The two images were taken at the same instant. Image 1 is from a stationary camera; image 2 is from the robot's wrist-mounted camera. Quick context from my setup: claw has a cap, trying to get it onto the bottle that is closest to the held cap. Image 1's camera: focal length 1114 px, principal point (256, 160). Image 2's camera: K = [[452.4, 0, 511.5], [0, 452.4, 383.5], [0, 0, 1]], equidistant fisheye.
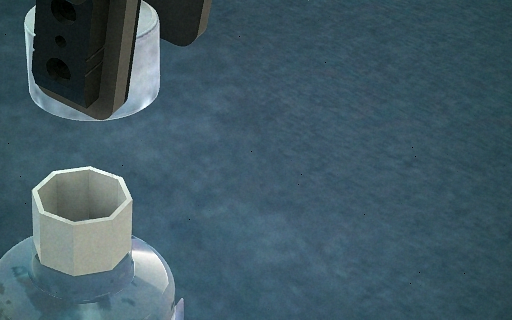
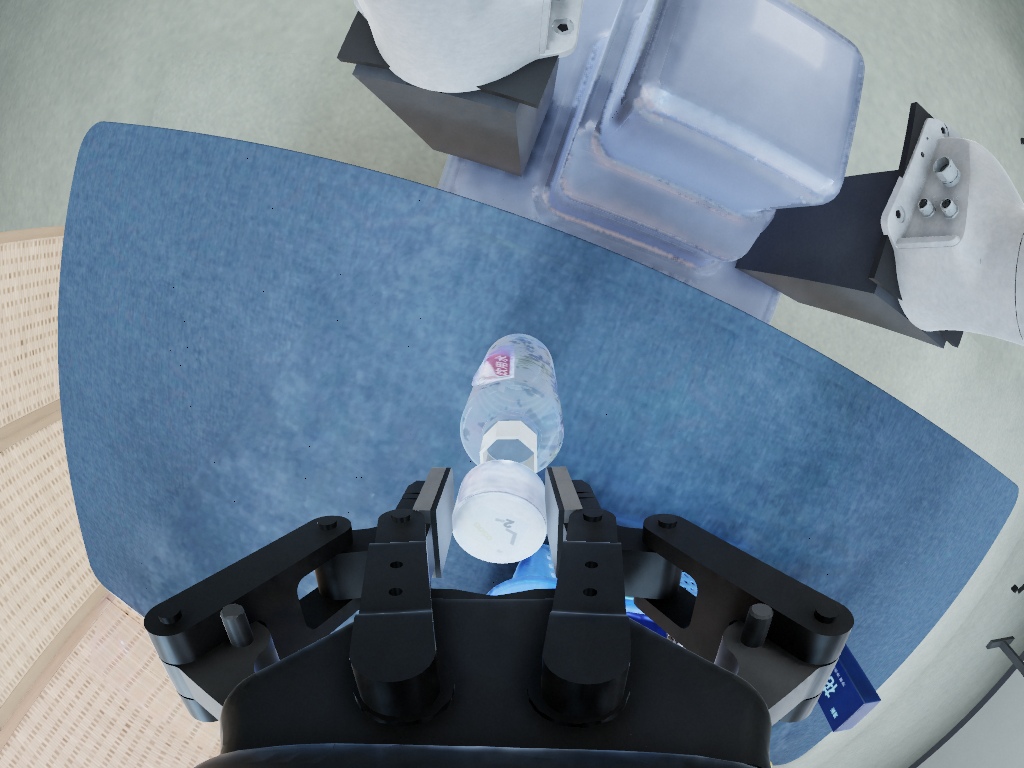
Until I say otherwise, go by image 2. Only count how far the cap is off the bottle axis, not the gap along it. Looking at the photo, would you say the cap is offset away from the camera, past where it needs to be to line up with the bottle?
No

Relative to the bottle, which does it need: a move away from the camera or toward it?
away

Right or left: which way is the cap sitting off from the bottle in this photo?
left

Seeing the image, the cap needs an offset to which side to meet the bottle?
The right

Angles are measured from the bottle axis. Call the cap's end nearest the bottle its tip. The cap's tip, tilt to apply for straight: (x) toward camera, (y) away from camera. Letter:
y

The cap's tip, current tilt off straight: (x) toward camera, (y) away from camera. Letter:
x

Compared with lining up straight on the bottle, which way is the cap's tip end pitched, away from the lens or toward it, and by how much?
Toward the lens, 4°
